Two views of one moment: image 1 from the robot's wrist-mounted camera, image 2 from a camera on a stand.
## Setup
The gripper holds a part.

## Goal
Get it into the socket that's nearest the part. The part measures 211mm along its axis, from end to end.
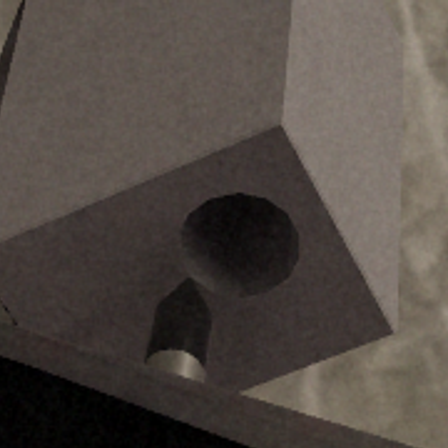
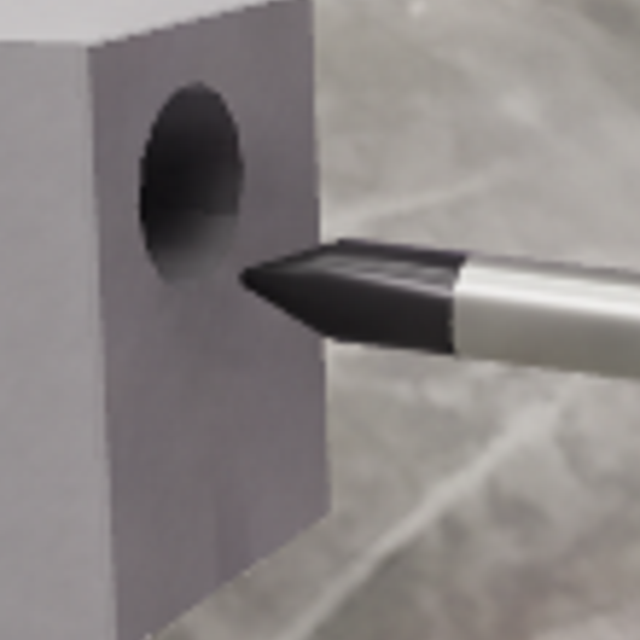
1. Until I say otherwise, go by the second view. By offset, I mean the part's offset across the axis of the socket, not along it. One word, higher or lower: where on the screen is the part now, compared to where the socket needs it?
lower

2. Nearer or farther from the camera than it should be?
farther

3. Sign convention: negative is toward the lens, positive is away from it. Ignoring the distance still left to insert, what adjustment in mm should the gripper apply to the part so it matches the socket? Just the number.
-0.9

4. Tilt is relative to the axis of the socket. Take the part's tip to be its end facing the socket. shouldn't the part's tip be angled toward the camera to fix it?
no

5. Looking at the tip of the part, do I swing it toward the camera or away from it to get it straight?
Away

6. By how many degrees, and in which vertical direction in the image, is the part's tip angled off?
3° up

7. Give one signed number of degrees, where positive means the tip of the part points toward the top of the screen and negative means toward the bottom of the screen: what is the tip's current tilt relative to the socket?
3
